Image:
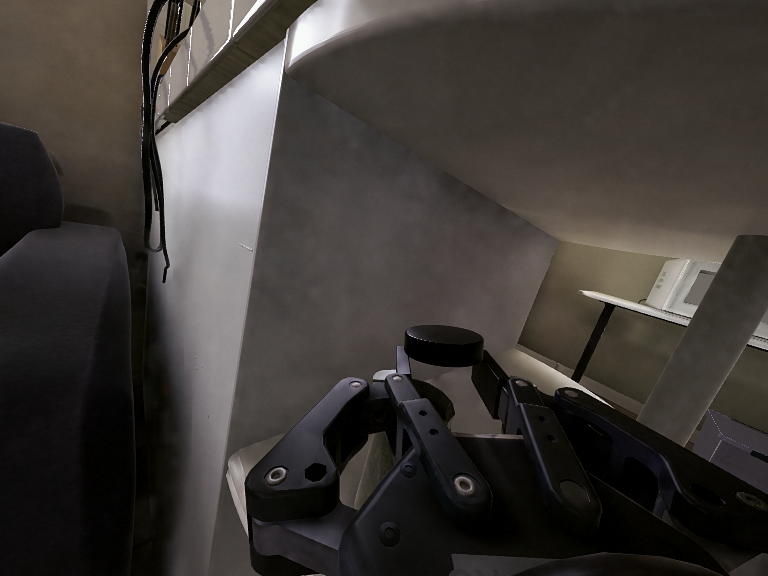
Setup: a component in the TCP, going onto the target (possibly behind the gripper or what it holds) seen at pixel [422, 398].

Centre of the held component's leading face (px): (442, 352)
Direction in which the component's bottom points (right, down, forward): [-0.04, 1.00, 0.09]
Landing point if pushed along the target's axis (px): (429, 392)
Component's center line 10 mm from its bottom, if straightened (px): (447, 337)

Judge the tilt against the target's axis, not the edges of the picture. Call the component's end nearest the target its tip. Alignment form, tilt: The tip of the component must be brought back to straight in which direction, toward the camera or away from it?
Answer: The tip must be brought back 4° away from the camera.

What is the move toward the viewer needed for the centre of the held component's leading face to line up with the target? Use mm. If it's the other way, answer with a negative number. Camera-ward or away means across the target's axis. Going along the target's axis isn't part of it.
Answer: 9.6

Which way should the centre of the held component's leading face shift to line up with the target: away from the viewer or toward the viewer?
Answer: Toward

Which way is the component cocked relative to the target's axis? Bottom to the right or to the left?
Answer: Right

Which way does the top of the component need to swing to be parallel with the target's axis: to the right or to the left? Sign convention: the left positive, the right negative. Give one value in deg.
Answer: -14
